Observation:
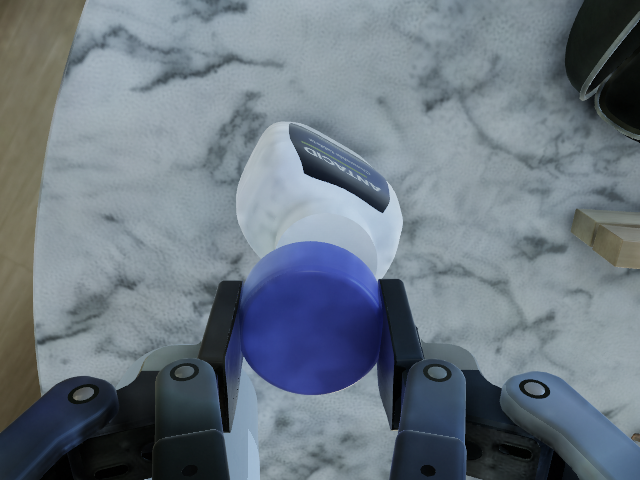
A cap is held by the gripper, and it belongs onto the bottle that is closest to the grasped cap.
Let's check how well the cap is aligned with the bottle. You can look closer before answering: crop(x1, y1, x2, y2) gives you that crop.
crop(170, 110, 460, 400)
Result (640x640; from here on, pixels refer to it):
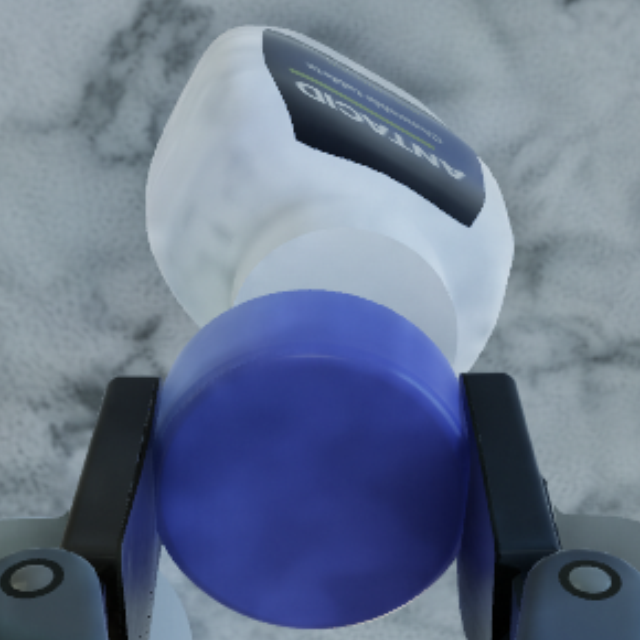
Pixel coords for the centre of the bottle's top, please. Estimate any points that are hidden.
(342, 340)
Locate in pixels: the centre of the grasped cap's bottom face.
(312, 432)
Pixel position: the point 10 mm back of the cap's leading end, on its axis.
(312, 474)
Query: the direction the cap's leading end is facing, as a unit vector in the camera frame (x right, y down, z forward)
[-0.01, -0.40, 0.92]
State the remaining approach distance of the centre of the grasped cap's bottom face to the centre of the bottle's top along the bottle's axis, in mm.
34.8 mm
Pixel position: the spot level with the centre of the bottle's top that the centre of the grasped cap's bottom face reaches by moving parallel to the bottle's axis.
(307, 329)
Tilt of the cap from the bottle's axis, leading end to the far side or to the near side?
Near side
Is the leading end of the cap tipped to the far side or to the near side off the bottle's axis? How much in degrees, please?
Near side, 4°
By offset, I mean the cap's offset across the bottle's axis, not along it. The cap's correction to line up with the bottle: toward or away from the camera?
Away
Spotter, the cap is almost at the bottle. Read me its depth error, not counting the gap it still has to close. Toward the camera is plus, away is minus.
+2.2 mm
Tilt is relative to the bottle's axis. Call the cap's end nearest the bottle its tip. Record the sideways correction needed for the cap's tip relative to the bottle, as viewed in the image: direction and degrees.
Left, 2°
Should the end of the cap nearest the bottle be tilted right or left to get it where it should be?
left
